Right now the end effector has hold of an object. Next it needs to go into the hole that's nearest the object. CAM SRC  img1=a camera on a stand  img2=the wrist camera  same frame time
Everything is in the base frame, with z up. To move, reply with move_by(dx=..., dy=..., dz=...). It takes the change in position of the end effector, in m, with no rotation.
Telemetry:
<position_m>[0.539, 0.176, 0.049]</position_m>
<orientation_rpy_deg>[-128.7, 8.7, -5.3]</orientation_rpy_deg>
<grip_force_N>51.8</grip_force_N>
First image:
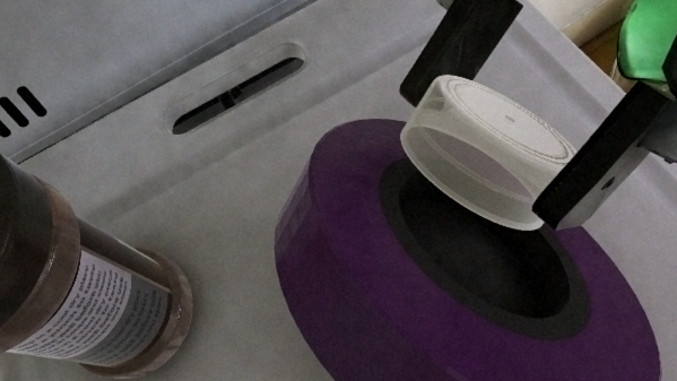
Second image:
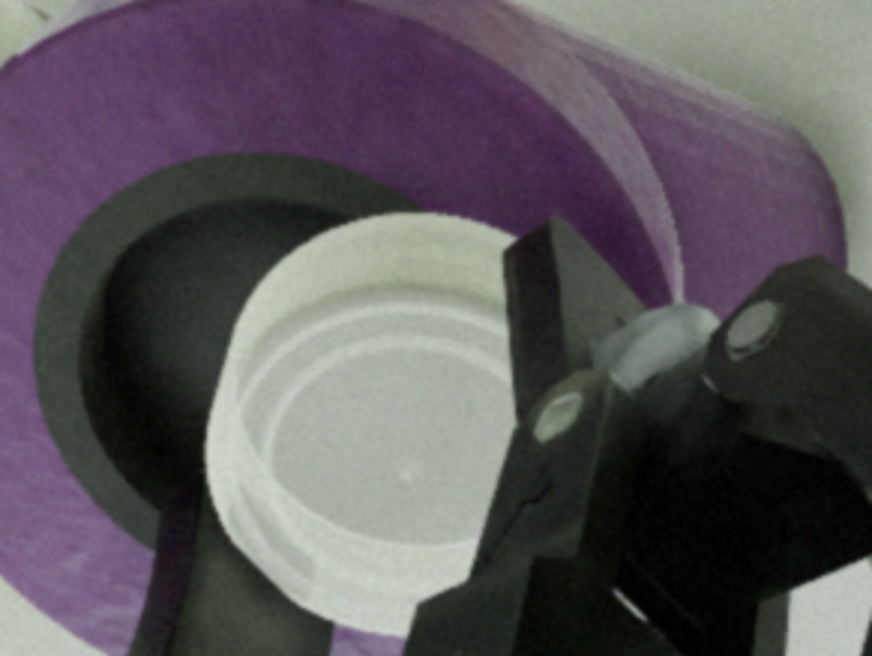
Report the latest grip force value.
51.8 N

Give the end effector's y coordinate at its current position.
0.176 m
